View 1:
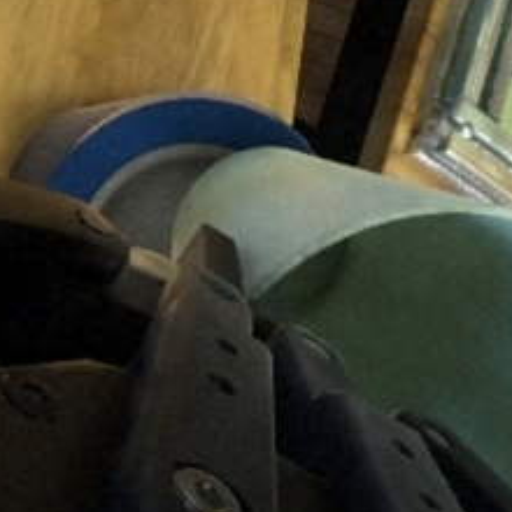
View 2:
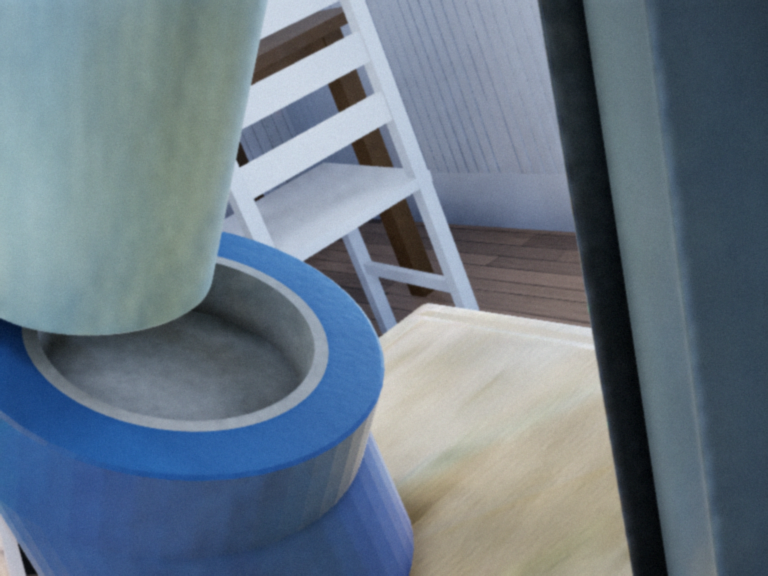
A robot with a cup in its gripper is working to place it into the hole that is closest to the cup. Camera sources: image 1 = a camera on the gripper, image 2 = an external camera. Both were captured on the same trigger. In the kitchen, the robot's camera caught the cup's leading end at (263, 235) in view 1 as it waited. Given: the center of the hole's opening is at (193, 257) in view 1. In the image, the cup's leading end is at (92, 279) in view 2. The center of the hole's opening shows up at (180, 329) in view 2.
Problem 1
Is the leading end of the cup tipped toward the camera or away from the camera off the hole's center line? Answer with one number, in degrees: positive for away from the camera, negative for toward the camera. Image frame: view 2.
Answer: -7
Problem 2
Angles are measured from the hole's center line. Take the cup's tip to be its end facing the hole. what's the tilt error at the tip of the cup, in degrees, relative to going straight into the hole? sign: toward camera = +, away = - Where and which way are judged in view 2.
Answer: +7°
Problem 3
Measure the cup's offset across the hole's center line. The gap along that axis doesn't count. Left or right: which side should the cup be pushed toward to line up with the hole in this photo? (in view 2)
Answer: right
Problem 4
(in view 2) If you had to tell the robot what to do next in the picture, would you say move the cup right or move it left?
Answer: I'd say move it right.
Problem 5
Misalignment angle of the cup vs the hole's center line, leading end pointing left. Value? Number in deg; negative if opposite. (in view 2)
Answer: -5
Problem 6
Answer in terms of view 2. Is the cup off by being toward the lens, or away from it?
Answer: Away from the lens, 7.8 mm.
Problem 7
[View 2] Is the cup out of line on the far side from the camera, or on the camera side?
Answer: On the far side from the camera, 7.8 mm.
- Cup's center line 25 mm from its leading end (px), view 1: (282, 262)
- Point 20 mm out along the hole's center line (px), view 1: (192, 278)
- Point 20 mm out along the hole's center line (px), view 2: (190, 259)
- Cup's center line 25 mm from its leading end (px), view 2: (92, 180)
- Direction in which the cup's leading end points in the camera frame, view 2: [-0.12, 0.89, 0.45]
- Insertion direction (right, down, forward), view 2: [-0.22, 0.82, 0.53]
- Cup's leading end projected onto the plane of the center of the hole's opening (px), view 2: (90, 301)
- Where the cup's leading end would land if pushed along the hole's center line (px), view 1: (261, 229)
